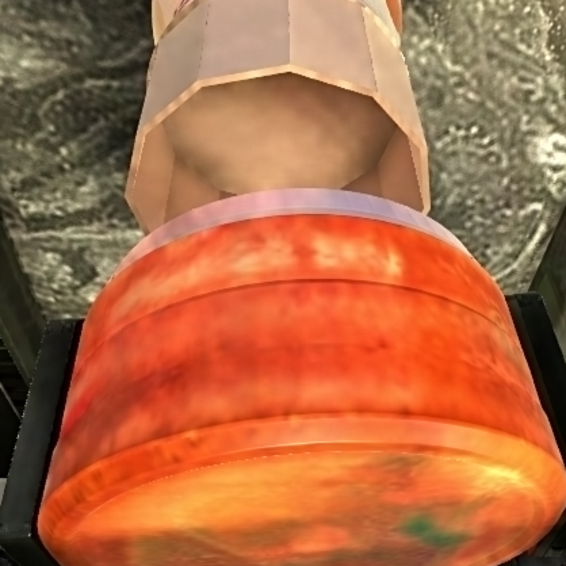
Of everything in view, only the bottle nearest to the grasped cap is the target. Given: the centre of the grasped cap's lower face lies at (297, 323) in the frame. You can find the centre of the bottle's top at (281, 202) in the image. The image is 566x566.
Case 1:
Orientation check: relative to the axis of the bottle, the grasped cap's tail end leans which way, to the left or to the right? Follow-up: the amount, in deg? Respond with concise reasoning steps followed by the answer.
Leading end at (297, 323)
30 mm back along its center line: (307, 490)
If it were straight, that would be at (302, 487)
The difference has a component of 5.0 px to the right
At about 6.79 px/mm, that's 5.0 / 6.79 = 0.7 mm
Its tail end leans asin(0.7 / 30) = 1° that way, so its leading end points to the left
Final answer: 1° right
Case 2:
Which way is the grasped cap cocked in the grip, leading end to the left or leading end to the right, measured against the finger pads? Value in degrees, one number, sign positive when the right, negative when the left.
0
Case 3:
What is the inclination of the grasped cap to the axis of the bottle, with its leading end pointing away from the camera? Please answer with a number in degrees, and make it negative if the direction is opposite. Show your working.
If it were straight, the grasped cap would be seen about 52° from end-on
It's seen about 55° from end-on
Its tail end leans 55 - 52 = 3° further from the camera, so its leading end points nearer to the camera
Final answer: -3
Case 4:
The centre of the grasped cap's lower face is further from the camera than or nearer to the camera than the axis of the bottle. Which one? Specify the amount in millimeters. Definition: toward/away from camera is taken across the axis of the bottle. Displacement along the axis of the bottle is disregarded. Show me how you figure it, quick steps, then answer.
Leading end at (297, 323), bottle at (281, 202)
Gap along the axis ≈ 33.2 mm
Pushed straight on, it lands at (294, 199)
Its miss has a component of 2.2 px nearer to the camera
Scale that way ≈ 3.53 px/mm
Offset = 2.2 / 3.53 = 0.6 mm
Final answer: 0.6 mm nearer
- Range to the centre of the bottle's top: 13.8 cm
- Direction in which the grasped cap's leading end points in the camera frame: [-0.07, -0.77, 0.64]
